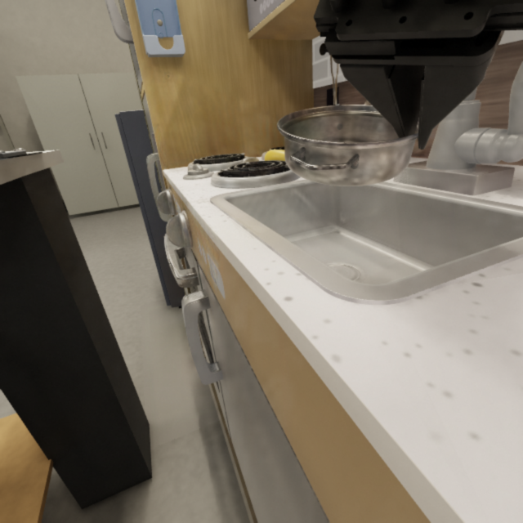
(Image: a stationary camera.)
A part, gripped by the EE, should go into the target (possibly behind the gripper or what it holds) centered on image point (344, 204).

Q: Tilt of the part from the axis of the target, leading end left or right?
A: left
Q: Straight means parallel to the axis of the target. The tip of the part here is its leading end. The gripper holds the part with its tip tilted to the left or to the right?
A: The tip is tilted to the left.
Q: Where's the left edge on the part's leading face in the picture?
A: [289, 163]
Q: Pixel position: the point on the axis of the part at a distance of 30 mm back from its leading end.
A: [348, 121]
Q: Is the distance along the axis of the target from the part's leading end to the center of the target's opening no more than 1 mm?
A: no
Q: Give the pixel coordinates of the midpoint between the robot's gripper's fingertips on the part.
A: [416, 139]
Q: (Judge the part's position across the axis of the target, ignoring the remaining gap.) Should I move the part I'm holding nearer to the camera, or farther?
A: I should move it farther.
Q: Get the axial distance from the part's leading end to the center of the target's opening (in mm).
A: 37.3 mm
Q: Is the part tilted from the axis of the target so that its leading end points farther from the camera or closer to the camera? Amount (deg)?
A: farther, 13°
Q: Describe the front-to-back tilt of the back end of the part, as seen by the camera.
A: Leaning toward the camera
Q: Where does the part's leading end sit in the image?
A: [343, 164]
